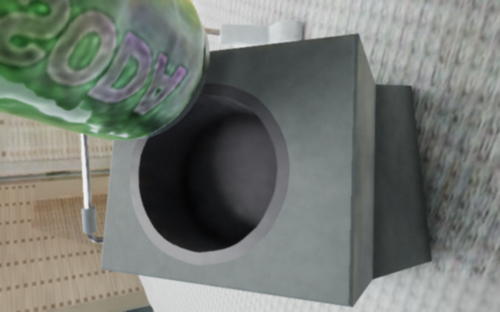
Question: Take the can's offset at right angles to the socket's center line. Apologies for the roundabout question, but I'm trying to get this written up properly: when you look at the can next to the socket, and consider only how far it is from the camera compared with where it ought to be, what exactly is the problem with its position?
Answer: It's too far from the camera

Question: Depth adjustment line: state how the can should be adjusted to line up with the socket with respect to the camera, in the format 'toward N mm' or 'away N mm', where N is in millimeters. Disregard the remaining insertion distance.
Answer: toward 26.5 mm

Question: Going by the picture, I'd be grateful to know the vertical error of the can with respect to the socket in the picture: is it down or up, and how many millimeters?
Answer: Up, 28.0 mm

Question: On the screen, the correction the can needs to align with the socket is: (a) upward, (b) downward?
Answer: (b) downward
